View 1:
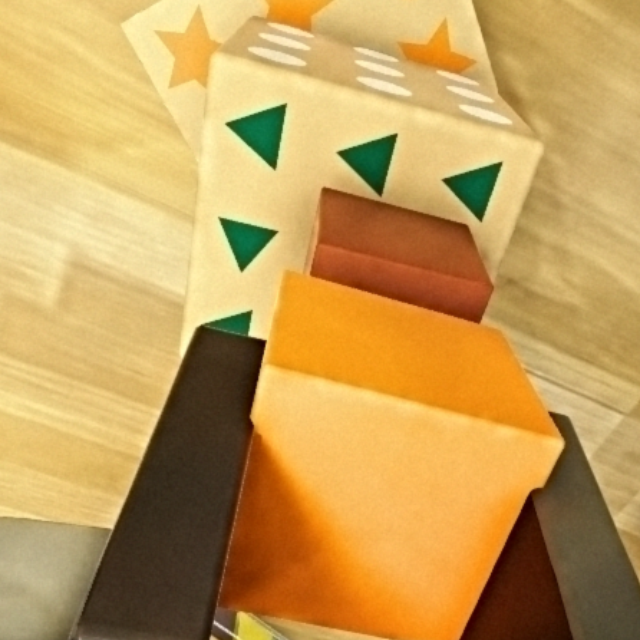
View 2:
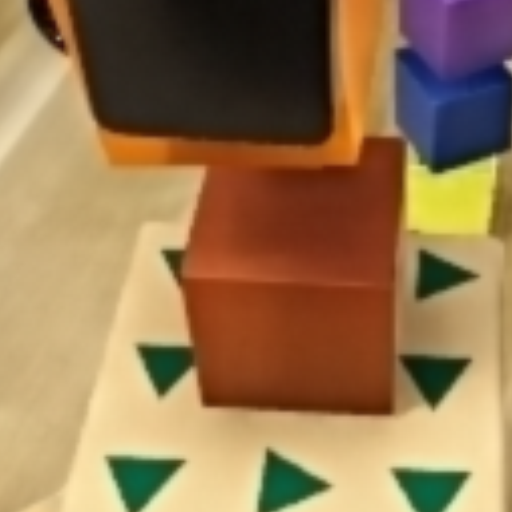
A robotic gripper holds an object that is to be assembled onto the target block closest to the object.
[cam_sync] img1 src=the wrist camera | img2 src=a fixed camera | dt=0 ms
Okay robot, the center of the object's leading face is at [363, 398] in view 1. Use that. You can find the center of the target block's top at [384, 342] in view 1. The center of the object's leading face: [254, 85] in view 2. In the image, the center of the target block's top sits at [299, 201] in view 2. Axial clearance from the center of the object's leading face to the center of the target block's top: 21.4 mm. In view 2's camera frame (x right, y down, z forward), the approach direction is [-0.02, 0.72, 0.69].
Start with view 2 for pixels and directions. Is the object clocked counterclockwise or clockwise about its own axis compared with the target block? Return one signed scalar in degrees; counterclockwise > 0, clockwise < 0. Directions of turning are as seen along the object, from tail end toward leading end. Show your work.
Across its leading end, its midline runs from [139, 87] to [372, 84]
Matched to the target block, that would run from [138, 89] to [373, 81]
So it's rolled about 2° clockwise
Answer: -2
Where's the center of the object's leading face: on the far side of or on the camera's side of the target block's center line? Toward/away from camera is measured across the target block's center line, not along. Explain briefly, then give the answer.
View 2: leading end at [254, 85], target block at [299, 201]
View 1: leading end at [363, 398], target block at [384, 342]
Let g be the gap along the axis, d the offset away from view 2's camera, and s the offset to the right in view 2
s ≈ -3.8 mm
In view 2 it looks 12.6 mm out along the axis: 0.71 g + 0.7 d + 0.01 s = 12.6
In view 1 it looks -3.1 mm across the axis (right is positive): 0.99 d - 0.17 s = -3.1
Solving: g = 21.5 mm, d = -3.8 mm
Answer: camera's side
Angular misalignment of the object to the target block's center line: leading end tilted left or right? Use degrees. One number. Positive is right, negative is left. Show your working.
Leading end at [254, 85]
10 mm back along its center line: [236, 9]
If it were straight, that would be at [247, 8]
The difference has a component of 10.5 px left
At about 10.04 px/mm, that's 10.5 / 10.04 = 1.0 mm
Its tail end leans asin(1.0 / 10) = 6° that way, so its leading end points right
Answer: +6
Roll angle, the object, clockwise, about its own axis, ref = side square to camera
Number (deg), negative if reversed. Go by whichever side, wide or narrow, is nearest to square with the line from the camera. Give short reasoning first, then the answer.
Across its leading end, its midline runs from [139, 87] to [372, 84]
Square to the camera, that would run from [136, 112] to [370, 59]
So it's rolled about 19° clockwise
Answer: +19
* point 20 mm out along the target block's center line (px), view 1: [391, 420]
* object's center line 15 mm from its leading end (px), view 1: [369, 466]
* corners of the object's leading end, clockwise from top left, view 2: [167, 15], [385, 11], [357, 168], [108, 169]
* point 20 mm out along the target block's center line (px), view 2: [289, 71]
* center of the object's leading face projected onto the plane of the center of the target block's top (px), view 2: [269, 226]
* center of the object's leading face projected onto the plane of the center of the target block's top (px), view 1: [359, 317]
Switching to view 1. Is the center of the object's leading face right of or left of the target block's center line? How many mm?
3.2 mm left
